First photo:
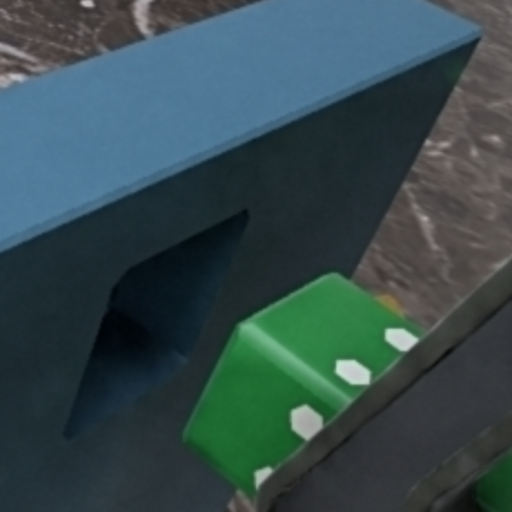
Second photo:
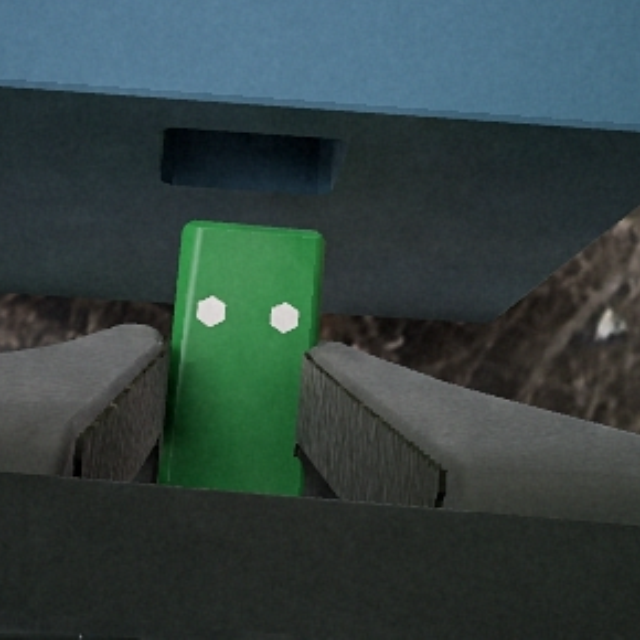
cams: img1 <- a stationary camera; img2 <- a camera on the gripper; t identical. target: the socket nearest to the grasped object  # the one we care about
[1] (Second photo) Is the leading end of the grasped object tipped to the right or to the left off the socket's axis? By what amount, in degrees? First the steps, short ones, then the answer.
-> Leading end at (252, 239)
20 mm back along its center line: (236, 436)
If it were straight, that would be at (241, 436)
The difference has a component of 5.5 px to the left
At about 10.19 px/mm, that's 5.5 / 10.19 = 0.5 mm
Its tail end leans asin(0.5 / 20) = 1° that way, so its leading end points to the right
=> right, 1 degree
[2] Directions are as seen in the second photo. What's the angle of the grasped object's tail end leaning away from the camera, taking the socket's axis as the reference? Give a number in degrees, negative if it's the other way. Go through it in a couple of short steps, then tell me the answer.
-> If it were straight, the grasped object would be seen about 75° from end-on
It's seen about 77° from end-on
Its tail end leans 77 - 75 = 2° further from the camera, so its leading end points nearer to the camera
=> 2
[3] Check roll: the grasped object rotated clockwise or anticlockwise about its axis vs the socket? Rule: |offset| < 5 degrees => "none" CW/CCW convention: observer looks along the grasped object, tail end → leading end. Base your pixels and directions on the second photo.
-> none
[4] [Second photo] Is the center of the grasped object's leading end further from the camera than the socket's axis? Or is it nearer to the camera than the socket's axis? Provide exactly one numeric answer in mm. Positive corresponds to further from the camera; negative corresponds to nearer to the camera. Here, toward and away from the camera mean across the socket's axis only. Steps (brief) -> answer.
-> The second photo: leading end at (252, 239), socket at (250, 163)
The first photo: leading end at (251, 355), socket at (154, 328)
Let g be the gap along the axis, d the offset away from the second photo's camera, and s the offset to the right in the second photo
s ≈ 0.7 mm
In the second photo it looks 7.7 mm out along the axis: 0.95 g + 0.32 d = 7.7
In the first photo it looks -2.8 mm across the axis (down is positive): 0.76 d - 0.65 s = -2.8
Solving: g = 9.1 mm, d = -3.1 mm
=> -3.1
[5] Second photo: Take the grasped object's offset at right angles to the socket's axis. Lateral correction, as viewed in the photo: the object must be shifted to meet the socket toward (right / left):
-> Left
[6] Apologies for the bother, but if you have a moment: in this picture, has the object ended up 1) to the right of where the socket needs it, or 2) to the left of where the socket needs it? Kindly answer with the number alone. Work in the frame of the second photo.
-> 1
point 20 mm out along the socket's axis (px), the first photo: (338, 458)
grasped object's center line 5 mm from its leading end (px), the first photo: (298, 390)
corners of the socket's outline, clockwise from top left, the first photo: (117, 273), (255, 204), (183, 370), (58, 446)
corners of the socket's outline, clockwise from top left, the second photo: (158, 126), (352, 139), (329, 195), (160, 184)
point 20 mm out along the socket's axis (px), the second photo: (239, 348)
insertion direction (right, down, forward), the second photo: [0.05, -0.96, 0.28]
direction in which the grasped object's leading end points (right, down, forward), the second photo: [0.08, -0.97, 0.25]
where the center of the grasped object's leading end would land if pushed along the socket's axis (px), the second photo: (256, 154)
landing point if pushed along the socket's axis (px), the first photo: (169, 298)
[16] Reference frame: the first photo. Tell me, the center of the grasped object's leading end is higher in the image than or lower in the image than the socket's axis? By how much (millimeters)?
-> higher, 2.8 mm
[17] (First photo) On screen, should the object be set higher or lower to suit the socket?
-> lower
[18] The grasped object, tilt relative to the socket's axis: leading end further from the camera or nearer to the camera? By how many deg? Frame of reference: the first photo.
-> 0 degrees
